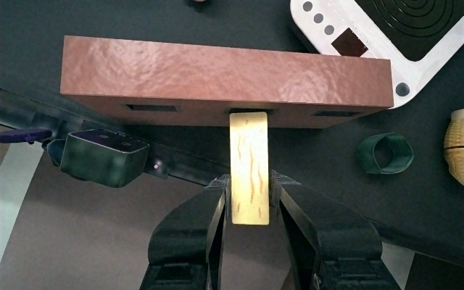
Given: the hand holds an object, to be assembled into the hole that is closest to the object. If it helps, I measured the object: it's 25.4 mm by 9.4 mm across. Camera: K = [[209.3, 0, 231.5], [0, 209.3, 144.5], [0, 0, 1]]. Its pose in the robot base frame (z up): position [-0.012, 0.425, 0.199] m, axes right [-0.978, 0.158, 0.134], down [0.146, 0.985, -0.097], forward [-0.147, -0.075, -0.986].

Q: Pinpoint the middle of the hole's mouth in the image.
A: (250, 111)
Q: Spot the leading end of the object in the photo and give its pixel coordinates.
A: (248, 113)
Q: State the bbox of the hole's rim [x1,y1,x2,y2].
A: [228, 108, 274, 114]
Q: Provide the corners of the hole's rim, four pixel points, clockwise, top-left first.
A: (230, 108), (274, 109), (268, 114), (228, 113)
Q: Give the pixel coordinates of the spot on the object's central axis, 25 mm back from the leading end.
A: (249, 149)
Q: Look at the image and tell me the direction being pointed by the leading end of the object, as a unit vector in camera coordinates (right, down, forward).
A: [-0.02, -1.00, 0.01]
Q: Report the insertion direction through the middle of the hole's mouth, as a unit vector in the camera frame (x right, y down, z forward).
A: [0.00, -1.00, 0.10]
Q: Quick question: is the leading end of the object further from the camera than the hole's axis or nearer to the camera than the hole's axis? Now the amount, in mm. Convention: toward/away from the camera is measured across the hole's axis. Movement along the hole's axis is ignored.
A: Unclear from this view: somewhere between 5 mm nearer and 7 mm further. I'd look again from closer, or from another side.
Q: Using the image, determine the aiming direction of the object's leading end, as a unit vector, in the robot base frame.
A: [-0.13, -0.99, 0.09]
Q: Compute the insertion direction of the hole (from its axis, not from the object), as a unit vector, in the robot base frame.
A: [-0.15, -0.99, 0.00]
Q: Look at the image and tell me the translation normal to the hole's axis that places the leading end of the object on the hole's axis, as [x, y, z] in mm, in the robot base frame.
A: [-1.4, 0.2, 0.6]
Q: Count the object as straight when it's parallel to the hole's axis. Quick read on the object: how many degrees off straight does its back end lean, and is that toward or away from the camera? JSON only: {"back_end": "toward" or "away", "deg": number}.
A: {"back_end": "away", "deg": 5}
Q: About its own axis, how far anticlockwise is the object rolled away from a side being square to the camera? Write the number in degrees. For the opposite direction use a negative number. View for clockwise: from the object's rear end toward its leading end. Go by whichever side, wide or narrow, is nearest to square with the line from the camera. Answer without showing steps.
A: 3
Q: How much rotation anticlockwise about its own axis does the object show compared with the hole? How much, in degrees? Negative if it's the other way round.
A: 16
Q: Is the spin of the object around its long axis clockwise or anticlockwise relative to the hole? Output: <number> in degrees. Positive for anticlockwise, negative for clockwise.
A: 16
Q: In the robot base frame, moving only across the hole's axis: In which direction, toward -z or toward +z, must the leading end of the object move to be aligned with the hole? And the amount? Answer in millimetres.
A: +z, 1 mm
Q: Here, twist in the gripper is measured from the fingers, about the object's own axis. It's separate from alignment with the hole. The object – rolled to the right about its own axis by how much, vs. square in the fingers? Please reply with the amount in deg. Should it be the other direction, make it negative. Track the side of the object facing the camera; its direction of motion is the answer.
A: -6
